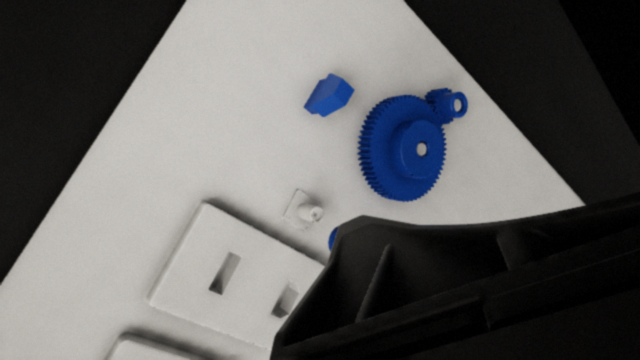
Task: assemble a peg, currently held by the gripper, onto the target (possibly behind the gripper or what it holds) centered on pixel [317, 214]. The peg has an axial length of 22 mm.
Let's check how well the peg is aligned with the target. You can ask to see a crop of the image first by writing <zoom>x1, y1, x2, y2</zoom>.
<zoom>280, 170, 390, 280</zoom>
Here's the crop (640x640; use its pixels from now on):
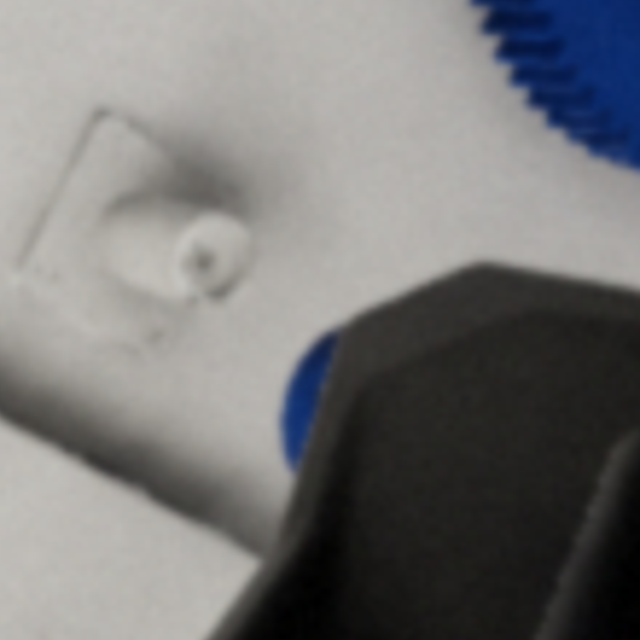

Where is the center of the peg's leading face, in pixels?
(357, 413)

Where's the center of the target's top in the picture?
(219, 261)

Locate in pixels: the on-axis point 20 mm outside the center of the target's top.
(352, 297)

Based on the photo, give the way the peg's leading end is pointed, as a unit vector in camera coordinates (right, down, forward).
[-0.55, -0.04, 0.83]

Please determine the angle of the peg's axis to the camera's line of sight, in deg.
38 deg

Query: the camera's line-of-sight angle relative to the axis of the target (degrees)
33 deg

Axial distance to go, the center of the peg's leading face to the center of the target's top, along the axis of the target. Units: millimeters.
32.2 mm

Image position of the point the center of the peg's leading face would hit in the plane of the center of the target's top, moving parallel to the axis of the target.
(138, 339)

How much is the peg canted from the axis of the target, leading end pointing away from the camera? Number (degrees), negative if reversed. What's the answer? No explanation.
-1

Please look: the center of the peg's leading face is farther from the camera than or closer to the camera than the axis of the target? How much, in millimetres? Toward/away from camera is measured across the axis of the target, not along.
Closer, 5.5 mm
